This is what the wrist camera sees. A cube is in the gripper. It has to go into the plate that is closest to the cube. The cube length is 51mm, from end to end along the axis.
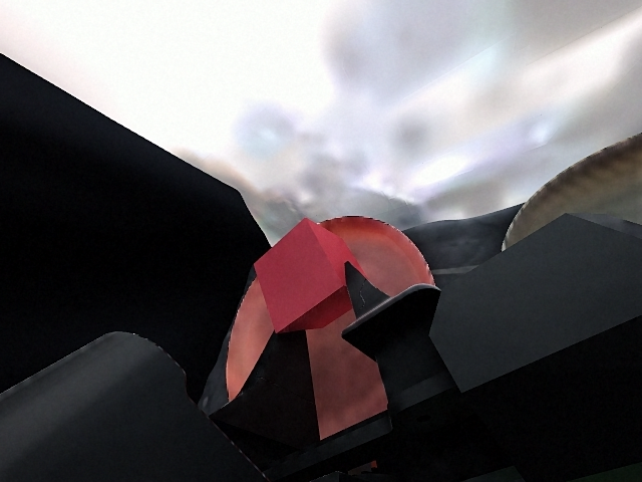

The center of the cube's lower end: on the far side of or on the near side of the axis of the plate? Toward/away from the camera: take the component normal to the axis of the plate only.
Near side
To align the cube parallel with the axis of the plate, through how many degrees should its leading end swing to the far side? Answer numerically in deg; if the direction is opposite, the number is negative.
-14
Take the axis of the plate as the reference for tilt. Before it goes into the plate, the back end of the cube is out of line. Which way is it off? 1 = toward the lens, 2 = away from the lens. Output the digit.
1
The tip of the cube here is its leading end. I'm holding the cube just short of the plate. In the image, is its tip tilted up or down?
Up
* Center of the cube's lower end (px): (333, 281)
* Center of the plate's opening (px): (308, 305)
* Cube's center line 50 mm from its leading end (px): (292, 273)
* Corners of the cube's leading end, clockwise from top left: (299, 273), (342, 238), (377, 292), (323, 328)
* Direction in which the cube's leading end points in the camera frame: [0.53, 0.25, 0.81]
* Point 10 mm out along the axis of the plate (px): (301, 301)
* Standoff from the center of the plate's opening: 12.7 mm
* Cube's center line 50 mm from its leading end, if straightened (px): (292, 247)
